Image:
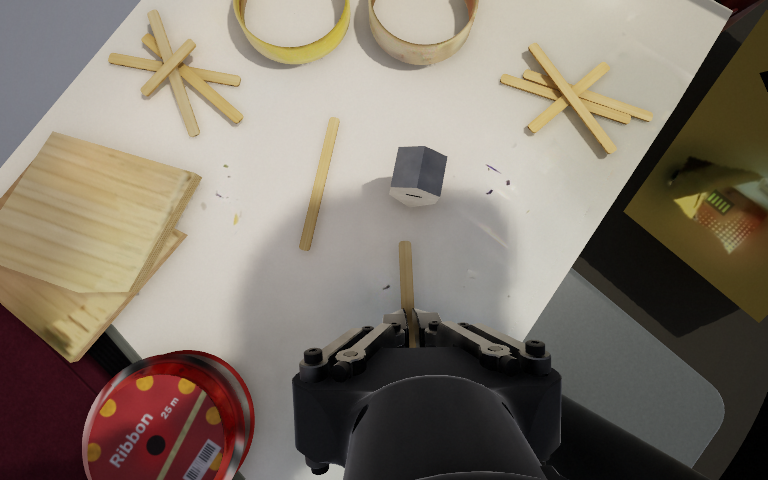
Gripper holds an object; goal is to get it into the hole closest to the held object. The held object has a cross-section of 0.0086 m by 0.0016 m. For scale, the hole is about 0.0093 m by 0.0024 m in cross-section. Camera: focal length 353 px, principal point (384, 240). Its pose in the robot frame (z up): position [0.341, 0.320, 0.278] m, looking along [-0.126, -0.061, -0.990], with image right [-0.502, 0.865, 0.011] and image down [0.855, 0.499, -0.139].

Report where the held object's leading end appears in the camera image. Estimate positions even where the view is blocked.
(404, 240)
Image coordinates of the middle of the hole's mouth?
(413, 195)
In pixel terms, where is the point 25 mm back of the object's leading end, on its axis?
(406, 277)
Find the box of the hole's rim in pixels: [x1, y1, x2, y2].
[407, 194, 420, 197]
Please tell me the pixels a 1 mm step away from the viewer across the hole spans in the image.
0.4
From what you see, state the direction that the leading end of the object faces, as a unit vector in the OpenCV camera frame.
[-0.04, -0.99, 0.17]
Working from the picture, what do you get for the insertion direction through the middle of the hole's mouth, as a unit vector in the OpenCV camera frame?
[0.20, -0.97, 0.14]
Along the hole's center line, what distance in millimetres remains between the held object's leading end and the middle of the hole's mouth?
33.2 mm
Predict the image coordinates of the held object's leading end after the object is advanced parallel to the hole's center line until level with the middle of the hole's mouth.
(413, 194)
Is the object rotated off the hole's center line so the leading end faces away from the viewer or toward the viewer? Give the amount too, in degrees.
1.1° away
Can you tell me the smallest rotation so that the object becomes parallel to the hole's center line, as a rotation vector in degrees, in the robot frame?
[-1, 2, -13]
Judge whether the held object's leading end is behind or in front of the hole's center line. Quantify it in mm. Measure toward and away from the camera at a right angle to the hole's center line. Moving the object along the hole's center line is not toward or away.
Unclear from this view: somewhere between 11.0 mm in front and 0.0 mm. I'd look again from closer, or from another side.
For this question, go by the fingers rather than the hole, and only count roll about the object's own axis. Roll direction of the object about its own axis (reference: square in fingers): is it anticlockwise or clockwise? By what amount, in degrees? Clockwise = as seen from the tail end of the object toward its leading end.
Hard to tell from this view: somewhere between 23.0° clockwise and 14.0° anticlockwise. I'd look again from closer, or from another side.
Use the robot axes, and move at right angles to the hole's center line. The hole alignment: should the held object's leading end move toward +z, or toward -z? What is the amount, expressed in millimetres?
Hard to tell from this view: probably between 12.0 mm -z and 1.0 mm -z. I'd look again from closer, or from another side.
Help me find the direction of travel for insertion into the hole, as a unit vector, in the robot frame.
[-0.95, -0.32, 0.00]
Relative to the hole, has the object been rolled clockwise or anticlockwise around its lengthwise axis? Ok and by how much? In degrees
Unclear from this view: probably between 7.0° clockwise and 30.0° anticlockwise. I'd look again from closer, or from another side.
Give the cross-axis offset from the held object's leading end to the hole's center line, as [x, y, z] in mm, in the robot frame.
[-0.1, 0.3, -2.7]
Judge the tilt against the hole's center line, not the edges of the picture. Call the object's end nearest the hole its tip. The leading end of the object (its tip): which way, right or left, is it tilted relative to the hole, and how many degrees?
Left, 13.4°
